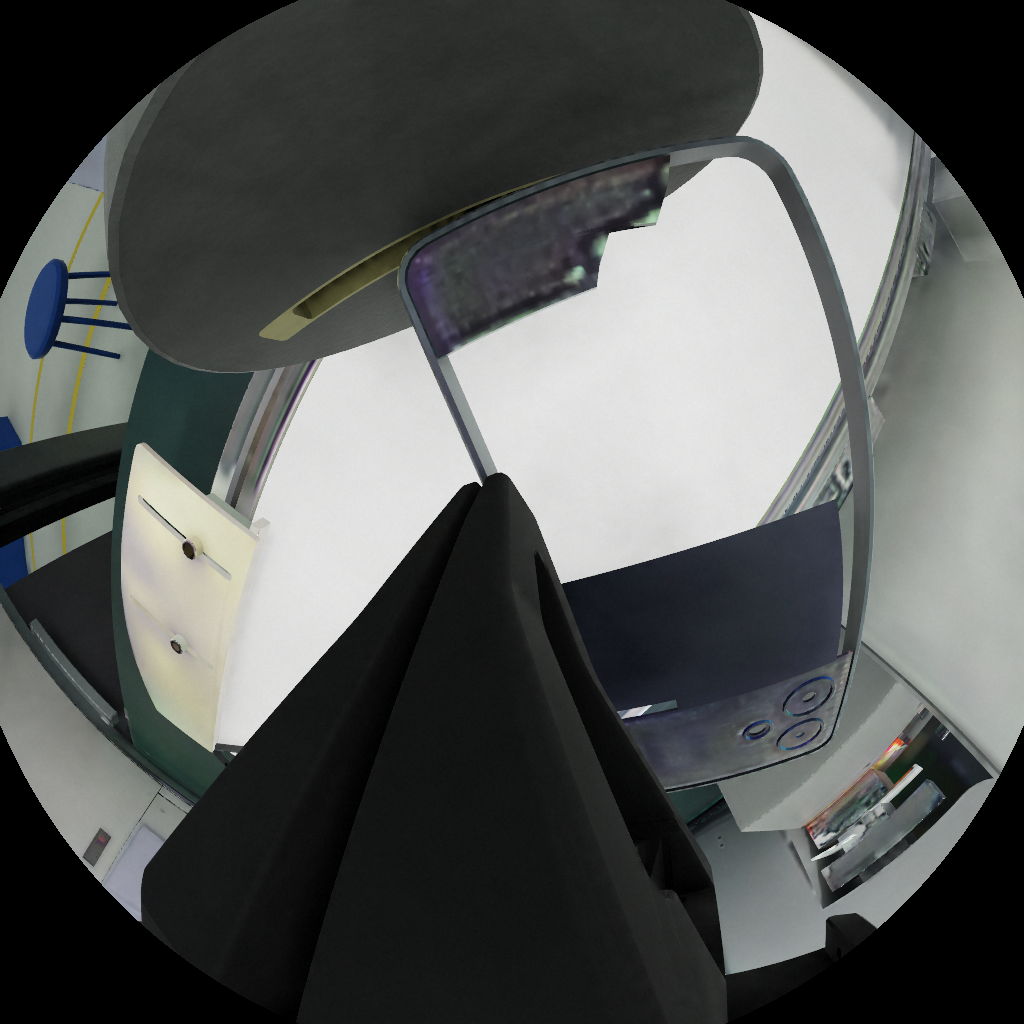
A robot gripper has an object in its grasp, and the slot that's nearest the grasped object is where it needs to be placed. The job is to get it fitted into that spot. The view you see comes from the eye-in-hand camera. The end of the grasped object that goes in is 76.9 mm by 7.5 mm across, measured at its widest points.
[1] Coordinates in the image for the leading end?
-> [581, 173]

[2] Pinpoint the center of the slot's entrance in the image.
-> [471, 219]

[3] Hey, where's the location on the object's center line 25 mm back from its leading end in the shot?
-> [641, 294]

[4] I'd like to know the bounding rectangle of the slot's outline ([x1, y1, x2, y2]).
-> [288, 156, 650, 319]

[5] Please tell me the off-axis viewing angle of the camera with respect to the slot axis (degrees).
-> 64.0

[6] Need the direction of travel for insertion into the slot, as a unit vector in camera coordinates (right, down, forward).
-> [-0.43, -0.86, -0.27]

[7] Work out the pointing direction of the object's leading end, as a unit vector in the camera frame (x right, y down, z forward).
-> [-0.38, -0.88, -0.27]

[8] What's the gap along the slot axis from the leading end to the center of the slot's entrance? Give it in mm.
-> 4.4 mm

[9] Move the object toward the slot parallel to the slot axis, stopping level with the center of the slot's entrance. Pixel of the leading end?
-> [569, 155]

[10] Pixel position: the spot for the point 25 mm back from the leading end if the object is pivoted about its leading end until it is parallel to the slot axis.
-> [648, 292]

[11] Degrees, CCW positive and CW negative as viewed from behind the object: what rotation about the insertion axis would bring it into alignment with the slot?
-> -14.0°

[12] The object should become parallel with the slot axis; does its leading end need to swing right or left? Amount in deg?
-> 3.1 deg left

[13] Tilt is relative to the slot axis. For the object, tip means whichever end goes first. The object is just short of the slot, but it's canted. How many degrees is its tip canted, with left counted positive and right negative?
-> -3.1°

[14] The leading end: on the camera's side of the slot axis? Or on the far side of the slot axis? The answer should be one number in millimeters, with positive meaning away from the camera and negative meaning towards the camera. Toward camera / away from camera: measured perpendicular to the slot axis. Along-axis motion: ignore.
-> -6.3

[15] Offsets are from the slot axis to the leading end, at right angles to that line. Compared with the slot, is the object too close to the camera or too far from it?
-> Too close

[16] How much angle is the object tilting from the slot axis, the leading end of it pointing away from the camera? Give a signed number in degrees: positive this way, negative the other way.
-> 1.3
